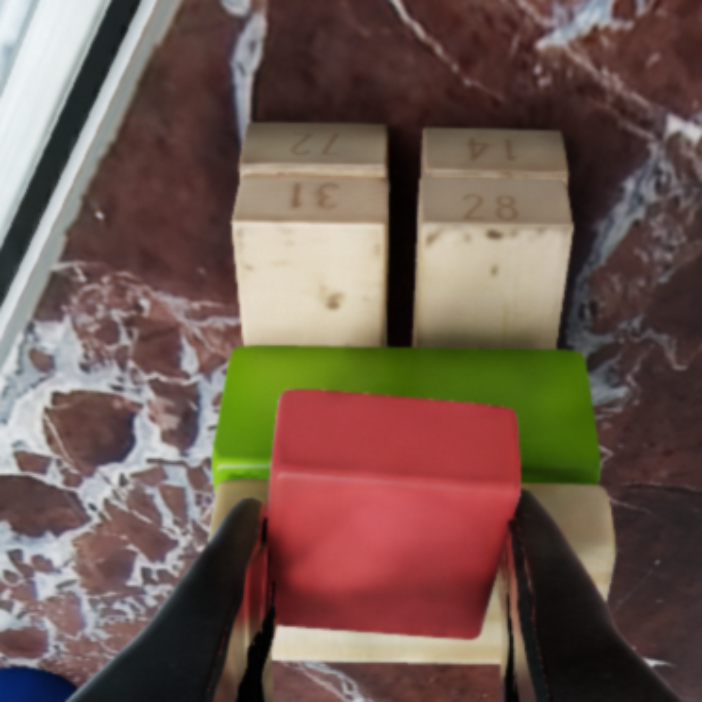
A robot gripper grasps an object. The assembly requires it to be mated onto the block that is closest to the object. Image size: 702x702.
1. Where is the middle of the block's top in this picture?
[410, 611]
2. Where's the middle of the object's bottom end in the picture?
[386, 478]
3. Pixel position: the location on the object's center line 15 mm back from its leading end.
[384, 563]
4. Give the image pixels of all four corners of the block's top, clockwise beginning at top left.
[204, 547], [619, 552], [594, 669], [224, 664]
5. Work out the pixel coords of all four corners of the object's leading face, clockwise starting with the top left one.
[279, 383], [517, 404], [477, 560], [270, 543]
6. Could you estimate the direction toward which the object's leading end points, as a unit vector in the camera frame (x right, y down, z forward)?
[0.02, -0.72, 0.70]
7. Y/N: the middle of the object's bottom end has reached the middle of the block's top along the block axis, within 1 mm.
yes
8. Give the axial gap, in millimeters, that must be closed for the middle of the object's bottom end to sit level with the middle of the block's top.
1 mm
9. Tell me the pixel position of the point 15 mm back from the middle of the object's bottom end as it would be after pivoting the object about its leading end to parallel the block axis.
[384, 562]
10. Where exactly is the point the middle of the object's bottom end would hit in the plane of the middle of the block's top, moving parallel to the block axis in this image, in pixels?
[386, 473]
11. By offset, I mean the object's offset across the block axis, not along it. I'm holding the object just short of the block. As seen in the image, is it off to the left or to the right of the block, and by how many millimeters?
To the left, 4 mm
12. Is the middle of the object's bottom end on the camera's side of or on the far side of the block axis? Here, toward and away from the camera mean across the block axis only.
camera's side
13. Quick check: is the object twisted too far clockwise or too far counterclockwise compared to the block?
clockwise
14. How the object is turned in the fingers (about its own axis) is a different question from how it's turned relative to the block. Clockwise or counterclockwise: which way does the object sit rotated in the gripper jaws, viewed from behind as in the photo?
Clockwise
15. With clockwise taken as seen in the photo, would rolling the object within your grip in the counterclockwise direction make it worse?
No
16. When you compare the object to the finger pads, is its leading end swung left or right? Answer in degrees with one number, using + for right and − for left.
-0.1
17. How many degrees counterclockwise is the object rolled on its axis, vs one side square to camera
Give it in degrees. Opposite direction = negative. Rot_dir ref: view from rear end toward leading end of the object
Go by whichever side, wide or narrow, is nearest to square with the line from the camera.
-5.5
